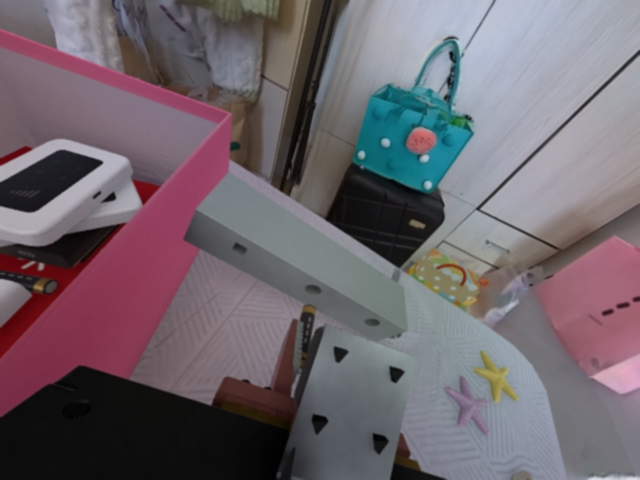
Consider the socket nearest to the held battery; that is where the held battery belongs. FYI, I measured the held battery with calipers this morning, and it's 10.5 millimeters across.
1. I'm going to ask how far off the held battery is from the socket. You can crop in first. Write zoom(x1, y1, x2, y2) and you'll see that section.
zoom(240, 260, 370, 390)
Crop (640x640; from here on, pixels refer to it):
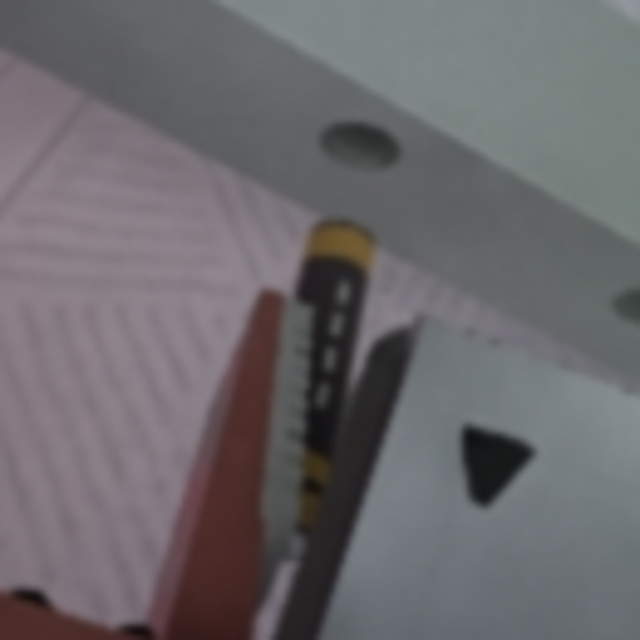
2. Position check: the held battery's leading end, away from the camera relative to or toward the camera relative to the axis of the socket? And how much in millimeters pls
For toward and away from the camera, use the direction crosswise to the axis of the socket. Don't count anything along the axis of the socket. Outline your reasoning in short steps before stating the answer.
Leading end at [342, 240], socket at [360, 146]
Gap along the axis ≈ 19.7 mm
Pushed straight in, it lands at [366, 130]
Its miss has a component of 17.3 px toward the camera
Scale that way ≈ 3.44 px/mm
Offset = 17.3 / 3.44 = 5.0 mm
=> toward, 5.0 mm
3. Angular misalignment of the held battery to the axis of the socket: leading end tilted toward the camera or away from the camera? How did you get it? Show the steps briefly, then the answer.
If it were straight, the held battery would be seen about 62° from end-on
It's seen about 55° from end-on
Its back end leans 62 - 55 = 7° toward the camera, so its leading end points away from the camera
=> away
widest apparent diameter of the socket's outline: 83 px
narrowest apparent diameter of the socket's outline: 46 px
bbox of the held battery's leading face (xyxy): [308, 218, 376, 261]
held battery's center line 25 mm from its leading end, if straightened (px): [305, 407]
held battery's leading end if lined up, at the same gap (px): [336, 255]
